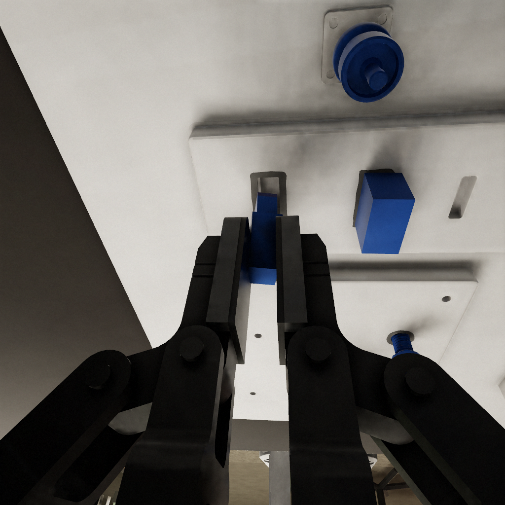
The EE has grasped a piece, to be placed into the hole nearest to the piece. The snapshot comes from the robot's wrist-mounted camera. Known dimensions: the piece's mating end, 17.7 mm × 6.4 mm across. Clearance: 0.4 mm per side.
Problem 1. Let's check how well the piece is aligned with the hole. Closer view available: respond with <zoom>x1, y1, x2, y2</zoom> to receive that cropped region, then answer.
<zoom>170, 160, 330, 320</zoom>
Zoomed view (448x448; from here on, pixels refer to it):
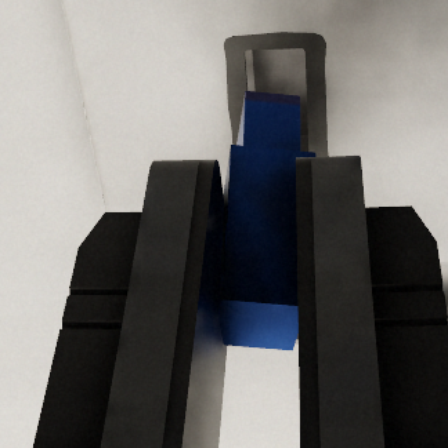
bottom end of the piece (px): (263, 144)
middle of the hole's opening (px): (278, 117)
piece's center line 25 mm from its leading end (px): (258, 319)
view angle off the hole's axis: 33°
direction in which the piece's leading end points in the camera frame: [0.04, -0.82, 0.57]
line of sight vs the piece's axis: 48°

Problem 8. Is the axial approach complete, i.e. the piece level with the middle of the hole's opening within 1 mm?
no
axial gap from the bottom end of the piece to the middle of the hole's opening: 5.6 mm
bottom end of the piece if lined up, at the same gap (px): (276, 142)
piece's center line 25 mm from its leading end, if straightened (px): (250, 283)
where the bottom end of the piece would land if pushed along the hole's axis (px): (265, 119)

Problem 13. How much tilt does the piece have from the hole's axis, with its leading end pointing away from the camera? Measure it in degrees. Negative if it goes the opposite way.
-14

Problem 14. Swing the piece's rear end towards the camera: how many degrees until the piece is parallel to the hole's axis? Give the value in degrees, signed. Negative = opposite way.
14

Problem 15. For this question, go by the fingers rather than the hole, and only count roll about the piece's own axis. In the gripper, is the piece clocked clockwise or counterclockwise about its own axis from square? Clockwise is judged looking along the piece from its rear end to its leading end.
clockwise

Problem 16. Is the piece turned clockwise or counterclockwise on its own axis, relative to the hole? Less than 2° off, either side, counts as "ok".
clockwise

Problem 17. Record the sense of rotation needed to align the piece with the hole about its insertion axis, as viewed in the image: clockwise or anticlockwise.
anticlockwise

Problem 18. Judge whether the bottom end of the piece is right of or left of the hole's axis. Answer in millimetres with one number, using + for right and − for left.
-1.6

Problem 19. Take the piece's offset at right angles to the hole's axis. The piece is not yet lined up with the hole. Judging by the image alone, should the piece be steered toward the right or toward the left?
Toward the right

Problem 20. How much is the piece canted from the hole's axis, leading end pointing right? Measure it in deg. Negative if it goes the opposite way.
-3

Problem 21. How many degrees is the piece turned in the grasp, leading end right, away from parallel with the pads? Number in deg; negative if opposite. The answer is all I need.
0

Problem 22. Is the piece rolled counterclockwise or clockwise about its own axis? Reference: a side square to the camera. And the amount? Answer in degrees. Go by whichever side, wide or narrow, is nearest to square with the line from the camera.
clockwise, 6°
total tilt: 14°
